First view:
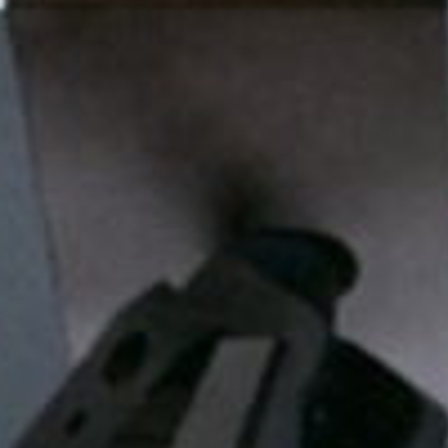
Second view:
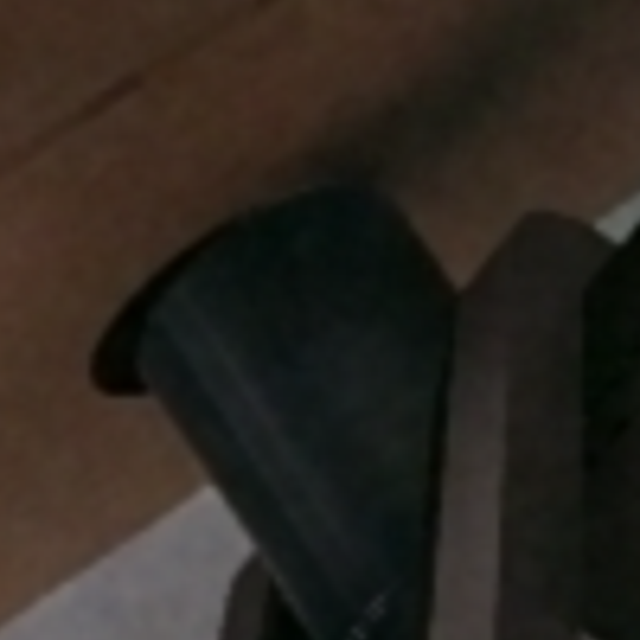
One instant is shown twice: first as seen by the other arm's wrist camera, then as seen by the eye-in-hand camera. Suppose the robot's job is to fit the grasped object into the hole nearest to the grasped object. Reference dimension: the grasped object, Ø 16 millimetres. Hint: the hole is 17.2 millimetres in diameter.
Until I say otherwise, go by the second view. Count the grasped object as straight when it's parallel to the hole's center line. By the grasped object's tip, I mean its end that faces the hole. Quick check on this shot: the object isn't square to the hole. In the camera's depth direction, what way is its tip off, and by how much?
Away from the camera, 5.9°

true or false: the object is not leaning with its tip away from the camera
false

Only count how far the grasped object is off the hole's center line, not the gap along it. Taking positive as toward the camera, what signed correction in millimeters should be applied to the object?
-2 mm

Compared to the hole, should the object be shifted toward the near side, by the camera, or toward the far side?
Toward the far side, 2 mm.

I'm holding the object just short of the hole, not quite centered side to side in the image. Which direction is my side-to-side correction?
Leftward.
